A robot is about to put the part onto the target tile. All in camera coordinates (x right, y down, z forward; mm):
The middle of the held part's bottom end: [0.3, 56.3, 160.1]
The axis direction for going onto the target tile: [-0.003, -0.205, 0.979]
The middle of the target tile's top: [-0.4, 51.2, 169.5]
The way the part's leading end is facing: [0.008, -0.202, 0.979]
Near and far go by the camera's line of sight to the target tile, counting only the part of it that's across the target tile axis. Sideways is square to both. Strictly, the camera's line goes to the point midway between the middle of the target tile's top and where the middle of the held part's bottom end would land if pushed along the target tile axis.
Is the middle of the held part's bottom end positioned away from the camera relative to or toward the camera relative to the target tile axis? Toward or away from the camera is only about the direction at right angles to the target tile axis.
away

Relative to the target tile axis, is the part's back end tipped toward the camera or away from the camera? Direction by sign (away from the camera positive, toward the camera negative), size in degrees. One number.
0

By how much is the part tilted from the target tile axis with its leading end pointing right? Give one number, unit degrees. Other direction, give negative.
1

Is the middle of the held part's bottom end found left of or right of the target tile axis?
right
